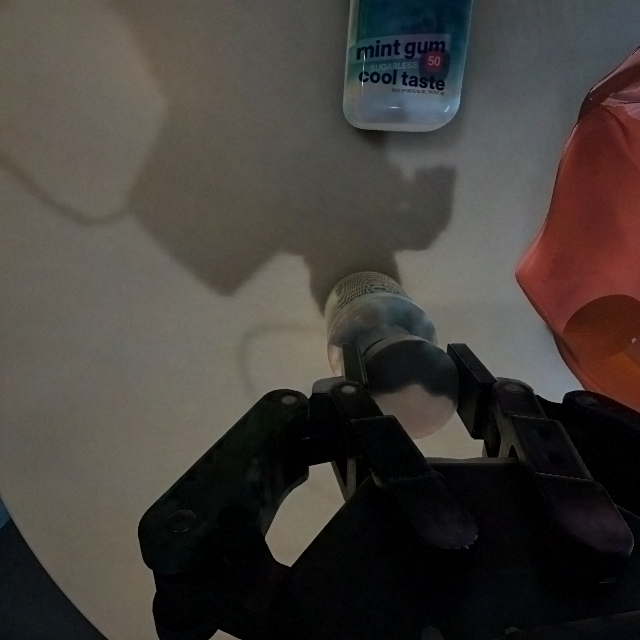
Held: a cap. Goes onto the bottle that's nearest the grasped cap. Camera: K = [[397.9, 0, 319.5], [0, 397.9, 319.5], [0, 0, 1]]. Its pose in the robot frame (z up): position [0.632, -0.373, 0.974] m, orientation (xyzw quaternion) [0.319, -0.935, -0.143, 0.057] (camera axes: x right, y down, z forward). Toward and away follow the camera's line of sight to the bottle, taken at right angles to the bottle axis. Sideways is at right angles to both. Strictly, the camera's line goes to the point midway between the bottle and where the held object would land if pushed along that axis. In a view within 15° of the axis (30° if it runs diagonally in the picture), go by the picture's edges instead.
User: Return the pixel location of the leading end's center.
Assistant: [403, 381]

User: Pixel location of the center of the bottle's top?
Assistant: [391, 369]

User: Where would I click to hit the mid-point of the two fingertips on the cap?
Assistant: [400, 364]

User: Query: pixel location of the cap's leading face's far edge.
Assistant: [423, 423]

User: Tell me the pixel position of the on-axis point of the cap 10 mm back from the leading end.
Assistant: [408, 388]

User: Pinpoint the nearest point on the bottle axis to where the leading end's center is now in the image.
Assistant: [398, 385]

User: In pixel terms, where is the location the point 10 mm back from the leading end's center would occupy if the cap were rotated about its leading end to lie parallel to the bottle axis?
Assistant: [409, 393]

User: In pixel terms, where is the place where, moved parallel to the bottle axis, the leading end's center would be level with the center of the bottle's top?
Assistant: [396, 366]

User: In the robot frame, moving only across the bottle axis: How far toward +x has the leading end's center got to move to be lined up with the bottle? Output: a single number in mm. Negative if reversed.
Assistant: 0.7

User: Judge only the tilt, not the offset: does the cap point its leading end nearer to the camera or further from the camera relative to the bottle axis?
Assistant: Further

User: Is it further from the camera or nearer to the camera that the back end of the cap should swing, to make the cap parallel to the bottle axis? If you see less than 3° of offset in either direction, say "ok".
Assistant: Further

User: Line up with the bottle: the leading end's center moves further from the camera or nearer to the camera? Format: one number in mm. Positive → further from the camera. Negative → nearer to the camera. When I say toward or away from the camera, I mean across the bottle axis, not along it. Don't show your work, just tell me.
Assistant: 0.4

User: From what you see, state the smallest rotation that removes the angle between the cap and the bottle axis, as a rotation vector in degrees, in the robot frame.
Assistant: [-8, -8, 0]

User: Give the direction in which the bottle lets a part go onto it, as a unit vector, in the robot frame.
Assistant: [0.00, 0.00, -1.00]

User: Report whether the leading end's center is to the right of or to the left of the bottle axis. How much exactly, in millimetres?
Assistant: 2.4 mm right

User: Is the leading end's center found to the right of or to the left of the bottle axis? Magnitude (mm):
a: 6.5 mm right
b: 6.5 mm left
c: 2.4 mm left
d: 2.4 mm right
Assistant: d

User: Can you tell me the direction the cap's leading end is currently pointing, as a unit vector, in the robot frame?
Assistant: [-0.14, 0.14, -0.98]
